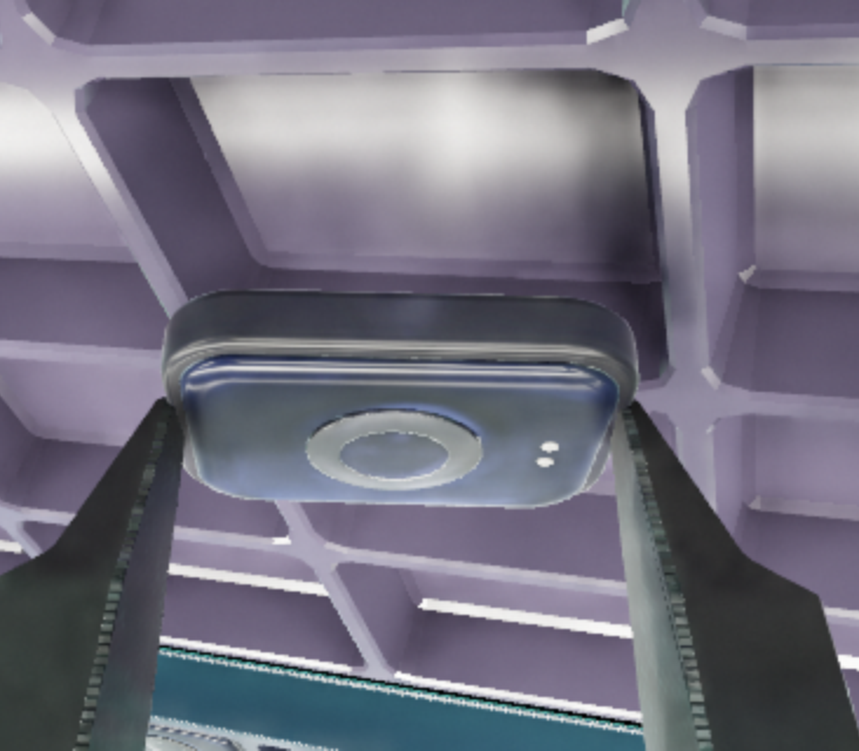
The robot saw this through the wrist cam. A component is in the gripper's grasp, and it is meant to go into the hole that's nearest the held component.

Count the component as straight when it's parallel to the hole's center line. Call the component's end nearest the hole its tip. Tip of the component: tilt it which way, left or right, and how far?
14° to the right
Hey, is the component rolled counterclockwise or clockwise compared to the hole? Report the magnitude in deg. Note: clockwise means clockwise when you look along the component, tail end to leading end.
Clockwise, 16°
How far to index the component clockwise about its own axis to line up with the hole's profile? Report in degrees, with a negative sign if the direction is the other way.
-16
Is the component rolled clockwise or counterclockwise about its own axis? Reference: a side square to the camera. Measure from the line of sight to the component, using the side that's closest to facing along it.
Clockwise
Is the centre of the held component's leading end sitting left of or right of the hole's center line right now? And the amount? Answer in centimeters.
Right, 0.56 cm
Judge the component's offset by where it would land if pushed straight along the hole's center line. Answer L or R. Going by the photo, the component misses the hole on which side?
R
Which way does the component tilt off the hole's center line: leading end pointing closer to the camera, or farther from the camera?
Closer
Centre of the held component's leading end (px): [394, 375]
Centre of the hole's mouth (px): [385, 246]
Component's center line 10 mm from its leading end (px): [394, 451]
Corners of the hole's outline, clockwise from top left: [59, 80], [646, 70], [674, 393], [214, 360]
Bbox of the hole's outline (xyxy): [59, 70, 674, 393]
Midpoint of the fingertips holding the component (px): [395, 406]
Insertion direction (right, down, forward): [0.26, -0.81, 0.52]
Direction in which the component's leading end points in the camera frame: [0.04, -0.87, 0.49]
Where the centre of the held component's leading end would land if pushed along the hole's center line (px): [428, 256]
